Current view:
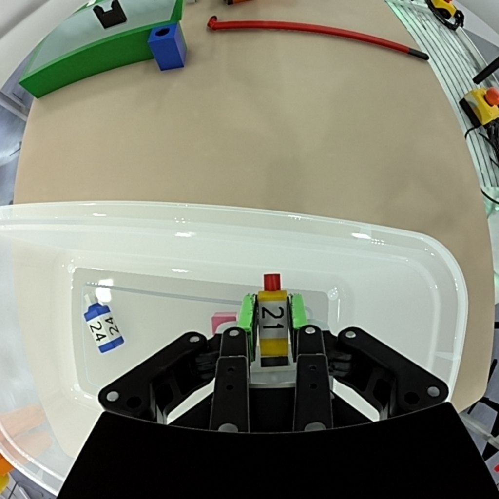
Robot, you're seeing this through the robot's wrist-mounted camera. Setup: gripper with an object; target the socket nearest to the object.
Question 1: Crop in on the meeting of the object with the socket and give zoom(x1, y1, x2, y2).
zoom(200, 230, 370, 400)
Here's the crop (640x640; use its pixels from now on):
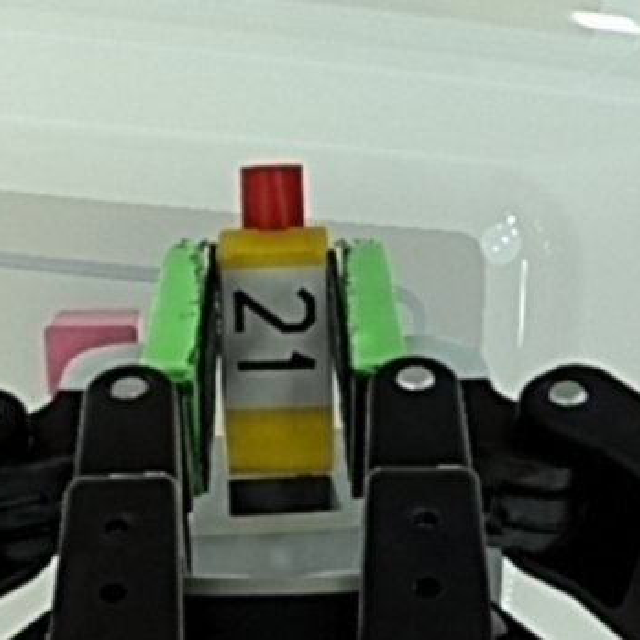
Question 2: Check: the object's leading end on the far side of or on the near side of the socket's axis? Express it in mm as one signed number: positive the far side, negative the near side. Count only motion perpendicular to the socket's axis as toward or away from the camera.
-6
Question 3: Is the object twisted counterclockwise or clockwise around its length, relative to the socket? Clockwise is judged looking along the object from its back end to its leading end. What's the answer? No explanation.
clockwise
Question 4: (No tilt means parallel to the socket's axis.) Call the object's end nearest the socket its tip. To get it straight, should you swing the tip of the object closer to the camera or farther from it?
farther
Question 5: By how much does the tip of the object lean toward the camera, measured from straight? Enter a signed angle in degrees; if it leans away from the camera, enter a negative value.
5.1°
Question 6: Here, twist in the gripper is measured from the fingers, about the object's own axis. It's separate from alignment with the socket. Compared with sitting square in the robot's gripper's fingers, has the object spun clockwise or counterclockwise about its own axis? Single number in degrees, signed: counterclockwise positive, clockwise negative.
-1.0
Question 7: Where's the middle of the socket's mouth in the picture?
(282, 494)
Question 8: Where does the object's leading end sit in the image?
(280, 474)
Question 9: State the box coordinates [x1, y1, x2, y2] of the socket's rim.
[227, 473, 342, 517]
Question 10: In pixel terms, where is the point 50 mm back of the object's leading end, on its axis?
(272, 199)
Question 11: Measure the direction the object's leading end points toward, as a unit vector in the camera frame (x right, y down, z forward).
[0.03, 0.99, -0.15]
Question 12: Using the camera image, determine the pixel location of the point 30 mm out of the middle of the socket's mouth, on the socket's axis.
(278, 342)
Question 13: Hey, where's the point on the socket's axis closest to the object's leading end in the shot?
(281, 463)
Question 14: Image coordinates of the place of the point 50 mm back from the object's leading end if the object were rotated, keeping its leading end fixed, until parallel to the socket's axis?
(271, 200)
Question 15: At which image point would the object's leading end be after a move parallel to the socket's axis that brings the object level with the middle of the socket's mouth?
(280, 506)
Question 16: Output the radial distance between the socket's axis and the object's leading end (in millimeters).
6 mm
